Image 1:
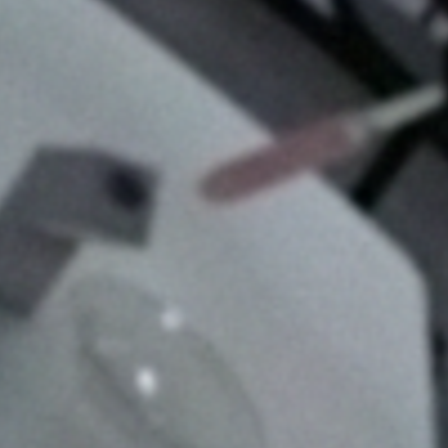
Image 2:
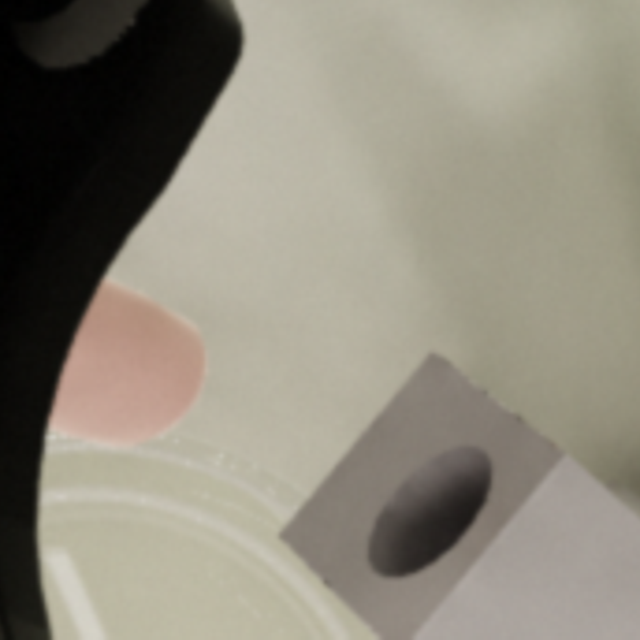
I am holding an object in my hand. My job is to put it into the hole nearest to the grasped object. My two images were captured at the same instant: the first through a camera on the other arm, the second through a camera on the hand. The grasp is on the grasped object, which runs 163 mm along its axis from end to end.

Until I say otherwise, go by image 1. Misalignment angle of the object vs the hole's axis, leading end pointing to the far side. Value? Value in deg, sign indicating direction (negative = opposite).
-12
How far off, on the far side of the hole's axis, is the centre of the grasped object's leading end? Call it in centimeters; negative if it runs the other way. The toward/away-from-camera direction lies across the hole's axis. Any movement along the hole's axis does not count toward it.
0.70
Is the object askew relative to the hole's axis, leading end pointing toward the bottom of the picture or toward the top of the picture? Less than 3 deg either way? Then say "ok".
Down
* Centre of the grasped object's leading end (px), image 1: (205, 194)
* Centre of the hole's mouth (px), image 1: (126, 189)
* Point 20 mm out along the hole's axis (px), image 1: (160, 192)
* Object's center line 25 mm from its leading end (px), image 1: (261, 171)
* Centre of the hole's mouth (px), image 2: (429, 511)
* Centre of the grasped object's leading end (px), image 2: (176, 394)
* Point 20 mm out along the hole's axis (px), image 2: (310, 412)
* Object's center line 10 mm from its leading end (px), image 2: (119, 370)
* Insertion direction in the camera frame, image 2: [0.67, 0.59, 0.45]
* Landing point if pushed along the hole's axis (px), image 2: (398, 572)
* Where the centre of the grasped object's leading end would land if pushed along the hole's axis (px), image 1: (143, 188)
